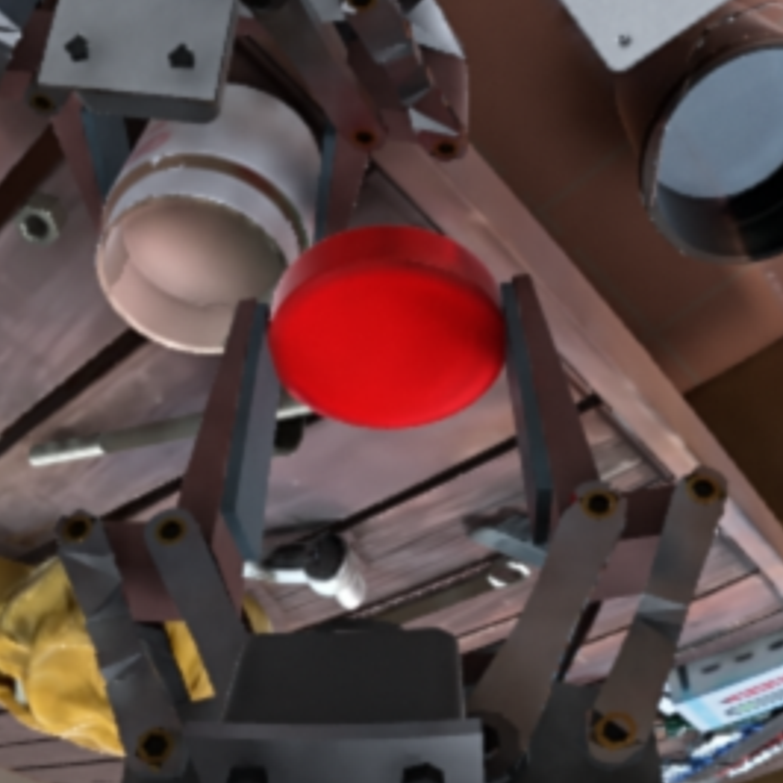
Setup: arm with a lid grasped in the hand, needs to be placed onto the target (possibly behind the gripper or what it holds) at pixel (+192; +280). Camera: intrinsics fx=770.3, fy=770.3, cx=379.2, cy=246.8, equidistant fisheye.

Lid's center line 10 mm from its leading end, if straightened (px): [387, 346]
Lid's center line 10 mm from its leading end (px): [387, 346]
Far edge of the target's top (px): [189, 352]
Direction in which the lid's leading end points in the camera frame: [0.00, -0.61, 0.79]
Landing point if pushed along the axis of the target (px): [387, 300]
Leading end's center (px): [387, 317]
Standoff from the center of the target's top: 6.5 mm

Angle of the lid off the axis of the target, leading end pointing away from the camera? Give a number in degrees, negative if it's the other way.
-1
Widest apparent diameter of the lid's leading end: 230 px
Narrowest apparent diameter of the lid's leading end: 170 px
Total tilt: 1°
